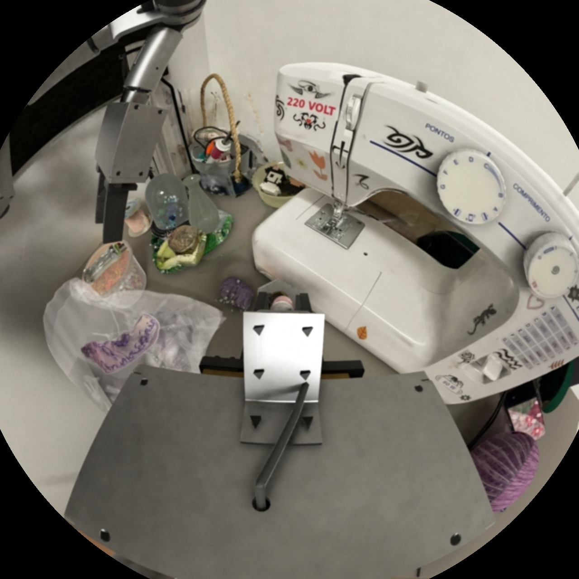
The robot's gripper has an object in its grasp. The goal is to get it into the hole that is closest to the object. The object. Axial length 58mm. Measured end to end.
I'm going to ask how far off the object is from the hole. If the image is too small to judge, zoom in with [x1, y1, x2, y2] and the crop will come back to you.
[240, 250, 340, 350]
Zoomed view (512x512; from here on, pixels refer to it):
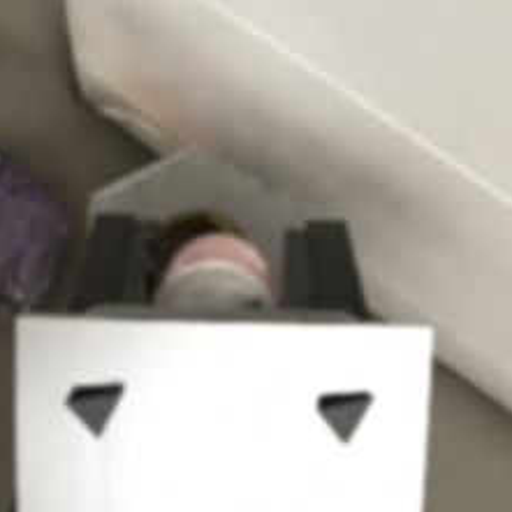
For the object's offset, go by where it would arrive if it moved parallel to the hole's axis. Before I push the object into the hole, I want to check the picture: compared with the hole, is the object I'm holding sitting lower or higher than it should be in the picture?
lower
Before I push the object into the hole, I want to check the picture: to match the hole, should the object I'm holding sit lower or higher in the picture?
higher
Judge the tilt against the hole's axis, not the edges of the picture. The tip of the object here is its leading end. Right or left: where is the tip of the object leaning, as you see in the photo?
right
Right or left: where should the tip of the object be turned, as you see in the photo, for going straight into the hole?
left
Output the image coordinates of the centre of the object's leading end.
[216, 287]
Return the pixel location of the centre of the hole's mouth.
[197, 267]
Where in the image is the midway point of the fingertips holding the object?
[218, 298]
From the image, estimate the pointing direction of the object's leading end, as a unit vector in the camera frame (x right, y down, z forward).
[-0.03, -0.04, 1.00]
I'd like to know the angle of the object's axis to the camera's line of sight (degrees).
6°
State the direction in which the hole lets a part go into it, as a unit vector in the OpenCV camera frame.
[-0.18, -0.03, 0.98]
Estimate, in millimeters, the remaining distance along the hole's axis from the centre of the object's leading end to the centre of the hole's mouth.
Can't tell exactly when looking along the axis: roughly 17 to 43 mm. A look from the side would settle it.
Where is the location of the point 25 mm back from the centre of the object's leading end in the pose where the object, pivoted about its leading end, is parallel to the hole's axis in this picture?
[236, 302]
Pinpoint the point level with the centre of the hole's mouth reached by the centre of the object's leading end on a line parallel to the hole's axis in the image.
[197, 274]
